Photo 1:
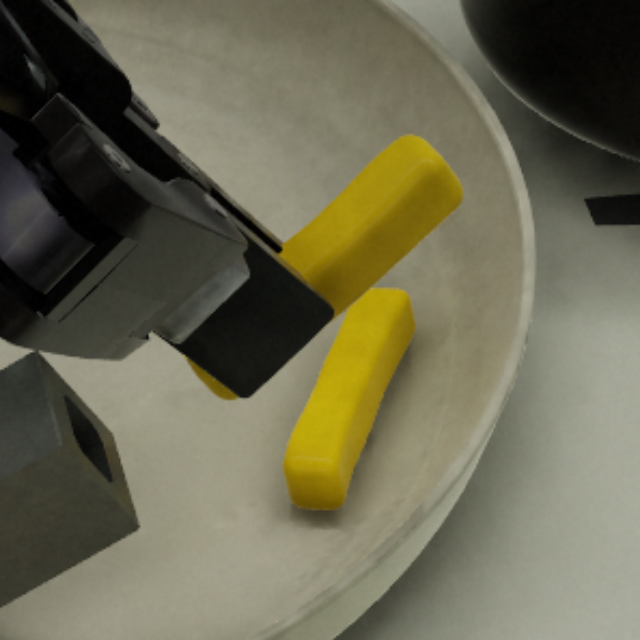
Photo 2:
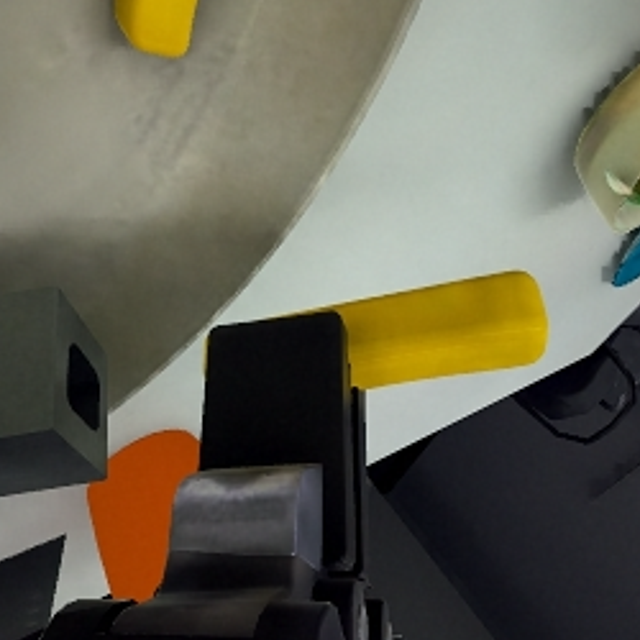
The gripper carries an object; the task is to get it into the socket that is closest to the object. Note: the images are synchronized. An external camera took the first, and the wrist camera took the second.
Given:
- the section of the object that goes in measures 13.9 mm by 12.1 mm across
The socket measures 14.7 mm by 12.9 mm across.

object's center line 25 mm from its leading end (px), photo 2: [354, 347]
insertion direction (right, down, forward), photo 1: [-0.85, 0.48, 0.24]
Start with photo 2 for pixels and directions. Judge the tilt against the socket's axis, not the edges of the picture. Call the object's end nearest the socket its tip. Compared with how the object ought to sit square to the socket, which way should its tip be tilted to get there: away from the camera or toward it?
Toward it
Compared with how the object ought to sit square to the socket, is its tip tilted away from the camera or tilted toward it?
Away from the camera
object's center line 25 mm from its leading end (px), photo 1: [309, 276]
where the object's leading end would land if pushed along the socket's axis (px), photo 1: [87, 439]
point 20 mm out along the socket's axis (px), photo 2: [198, 369]
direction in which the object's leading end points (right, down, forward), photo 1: [-0.74, 0.64, 0.17]
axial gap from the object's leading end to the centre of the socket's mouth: 22 mm
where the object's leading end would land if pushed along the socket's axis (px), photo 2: [85, 391]
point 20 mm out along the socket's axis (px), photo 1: [188, 381]
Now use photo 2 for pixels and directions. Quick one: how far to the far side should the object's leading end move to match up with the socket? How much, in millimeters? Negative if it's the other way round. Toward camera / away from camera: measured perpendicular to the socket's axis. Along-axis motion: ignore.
0
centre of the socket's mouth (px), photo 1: [88, 439]
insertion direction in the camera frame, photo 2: [-0.99, 0.16, 0.03]
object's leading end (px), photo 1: [197, 375]
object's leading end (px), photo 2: [210, 371]
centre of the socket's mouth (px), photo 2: [84, 388]
